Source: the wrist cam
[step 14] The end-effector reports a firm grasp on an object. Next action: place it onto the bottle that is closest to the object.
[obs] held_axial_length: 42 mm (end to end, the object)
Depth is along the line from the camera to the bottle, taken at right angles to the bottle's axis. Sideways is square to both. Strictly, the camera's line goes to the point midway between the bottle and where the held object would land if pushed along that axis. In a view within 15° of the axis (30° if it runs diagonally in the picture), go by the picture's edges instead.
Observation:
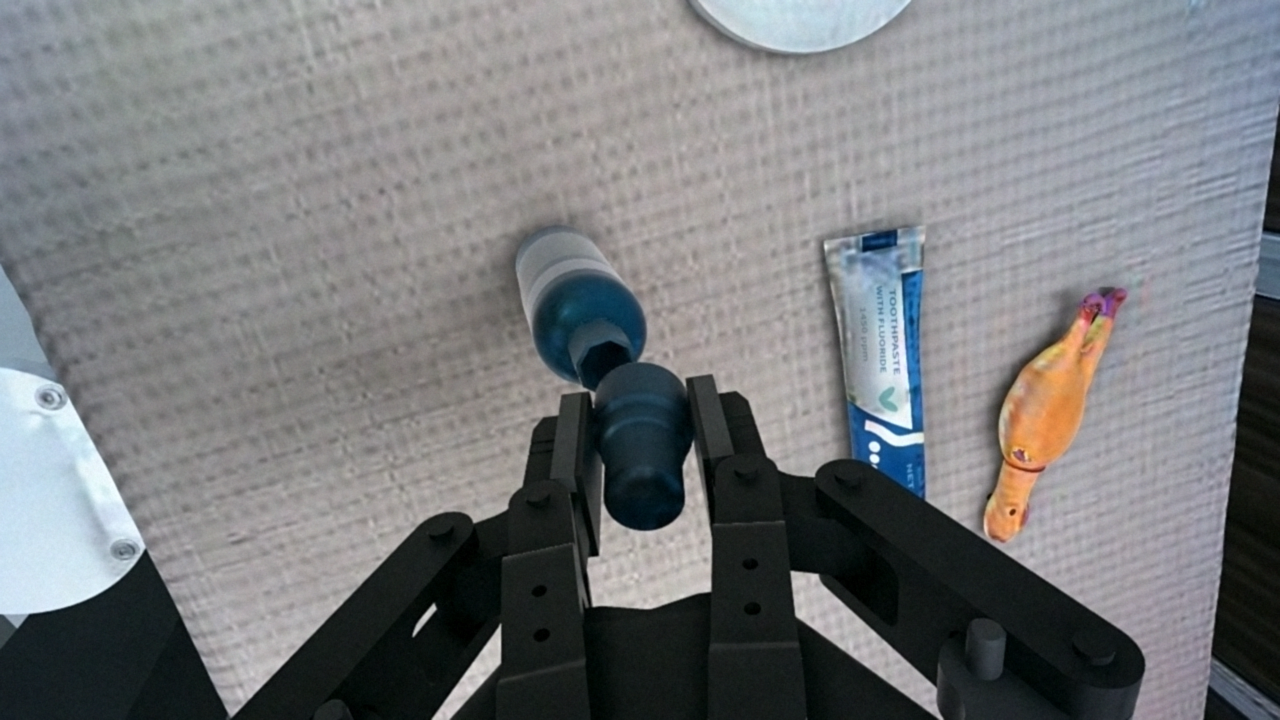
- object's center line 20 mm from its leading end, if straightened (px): (660,434)
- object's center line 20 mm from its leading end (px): (645,444)
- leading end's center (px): (641,401)
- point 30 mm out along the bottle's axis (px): (627,406)
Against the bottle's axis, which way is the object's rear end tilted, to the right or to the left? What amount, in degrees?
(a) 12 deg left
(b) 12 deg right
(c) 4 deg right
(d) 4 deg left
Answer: a
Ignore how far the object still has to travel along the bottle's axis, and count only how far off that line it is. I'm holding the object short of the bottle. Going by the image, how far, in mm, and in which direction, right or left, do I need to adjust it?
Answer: 3.8 mm, left
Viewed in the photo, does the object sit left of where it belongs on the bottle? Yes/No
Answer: No
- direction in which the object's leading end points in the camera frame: [-0.04, -0.46, 0.89]
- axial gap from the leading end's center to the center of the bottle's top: 29.1 mm
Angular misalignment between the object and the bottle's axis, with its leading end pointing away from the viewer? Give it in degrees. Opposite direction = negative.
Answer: -3
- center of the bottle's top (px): (607,366)
